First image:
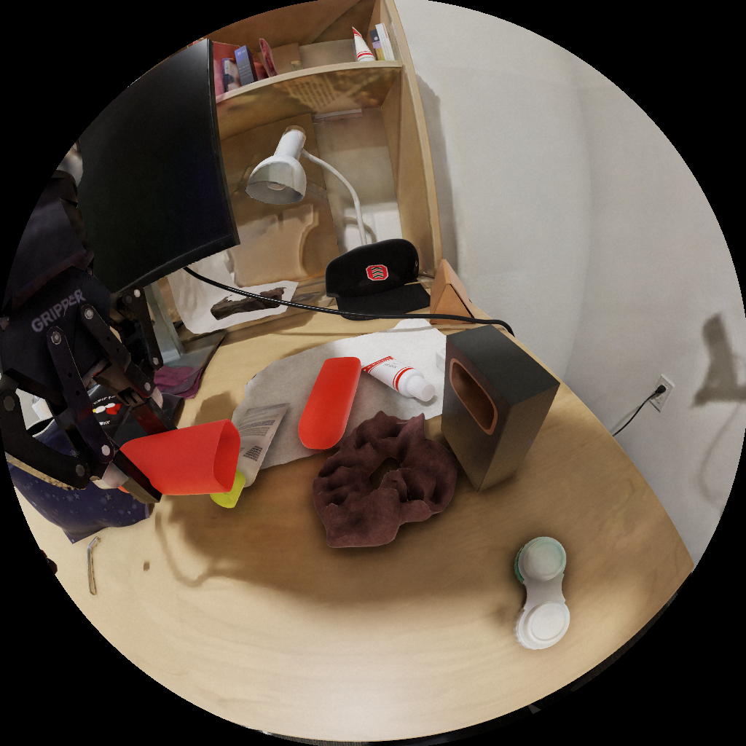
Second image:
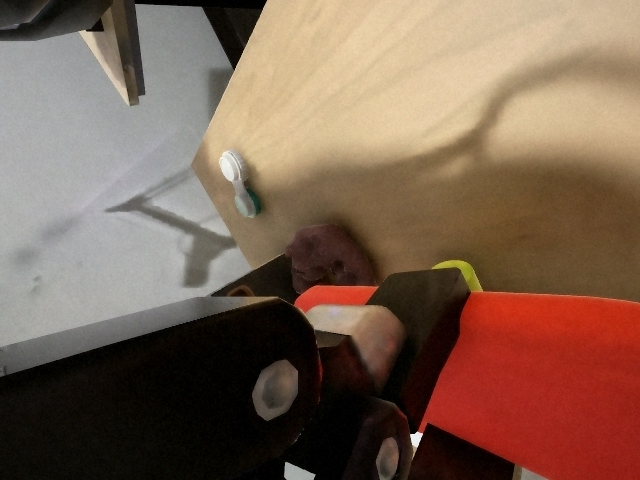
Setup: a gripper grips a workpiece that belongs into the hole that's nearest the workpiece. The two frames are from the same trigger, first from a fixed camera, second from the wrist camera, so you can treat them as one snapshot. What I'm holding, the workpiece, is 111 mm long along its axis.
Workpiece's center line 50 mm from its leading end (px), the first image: (165, 462)
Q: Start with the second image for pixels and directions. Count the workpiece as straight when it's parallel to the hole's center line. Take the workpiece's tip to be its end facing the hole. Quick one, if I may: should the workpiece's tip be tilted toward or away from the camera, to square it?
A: Away
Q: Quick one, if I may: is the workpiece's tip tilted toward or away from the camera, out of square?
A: Toward
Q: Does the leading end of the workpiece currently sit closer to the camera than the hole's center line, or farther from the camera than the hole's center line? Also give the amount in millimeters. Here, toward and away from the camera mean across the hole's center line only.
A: Closer, 1 mm
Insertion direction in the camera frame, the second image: [-0.52, 0.22, 0.83]
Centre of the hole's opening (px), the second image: (247, 311)
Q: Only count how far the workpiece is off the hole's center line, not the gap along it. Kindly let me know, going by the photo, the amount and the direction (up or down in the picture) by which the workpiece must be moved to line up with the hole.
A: Up, 6 mm
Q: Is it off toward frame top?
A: No
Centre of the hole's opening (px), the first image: (470, 394)
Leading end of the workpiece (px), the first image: (227, 453)
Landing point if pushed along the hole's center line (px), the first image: (468, 384)
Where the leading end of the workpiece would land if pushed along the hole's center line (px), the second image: (245, 317)
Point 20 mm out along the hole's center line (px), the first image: (438, 406)
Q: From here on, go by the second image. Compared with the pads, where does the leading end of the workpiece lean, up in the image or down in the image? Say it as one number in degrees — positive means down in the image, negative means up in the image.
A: 1
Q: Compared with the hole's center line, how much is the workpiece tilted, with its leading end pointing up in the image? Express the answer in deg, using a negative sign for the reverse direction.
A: 4
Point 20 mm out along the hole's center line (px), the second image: (254, 312)
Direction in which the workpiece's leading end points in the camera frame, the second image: [-0.57, 0.14, 0.81]
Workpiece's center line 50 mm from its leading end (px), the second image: (419, 354)
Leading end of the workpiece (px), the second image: (323, 329)
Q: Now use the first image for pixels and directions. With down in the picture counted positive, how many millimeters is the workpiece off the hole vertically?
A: -6 mm
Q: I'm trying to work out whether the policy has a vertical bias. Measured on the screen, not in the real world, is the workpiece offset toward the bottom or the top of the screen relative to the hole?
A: Top
